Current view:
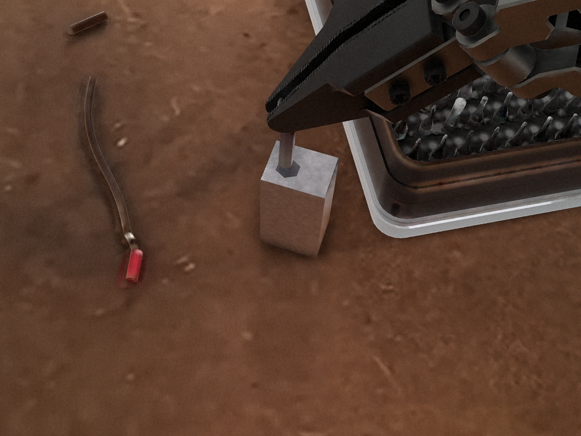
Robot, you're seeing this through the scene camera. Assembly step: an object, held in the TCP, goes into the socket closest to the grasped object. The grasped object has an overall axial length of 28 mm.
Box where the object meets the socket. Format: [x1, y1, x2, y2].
[250, 110, 350, 210]
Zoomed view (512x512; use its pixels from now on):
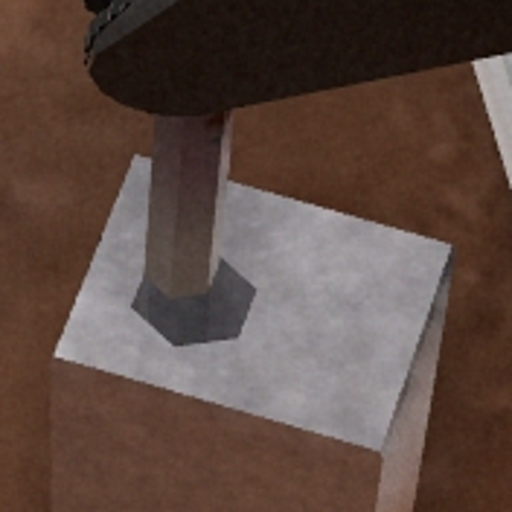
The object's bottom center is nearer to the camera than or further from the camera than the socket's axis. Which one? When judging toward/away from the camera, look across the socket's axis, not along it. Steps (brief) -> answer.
Bottom at (181,268), socket at (194,298)
Gap along the axis ≈ 6.7 mm
Pushed straight in, it lands at (178,329)
Its miss has a component of 31.9 px nearer to the camera
Scale that way ≈ 13.77 px/mm
Offset = 31.9 / 13.77 = 2.3 mm
So: nearer
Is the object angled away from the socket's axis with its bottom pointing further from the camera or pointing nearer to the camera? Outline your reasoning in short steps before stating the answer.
If it were straight, the object would be seen about 33° from end-on
It's seen about 35° from end-on
Its back end leans 35 - 33 = 2° further from the camera, so its bottom points nearer to the camera
So: nearer
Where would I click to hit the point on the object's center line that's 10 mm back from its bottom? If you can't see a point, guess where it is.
(189,167)
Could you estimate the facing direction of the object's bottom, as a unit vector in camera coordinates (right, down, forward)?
[-0.05, 0.52, 0.86]
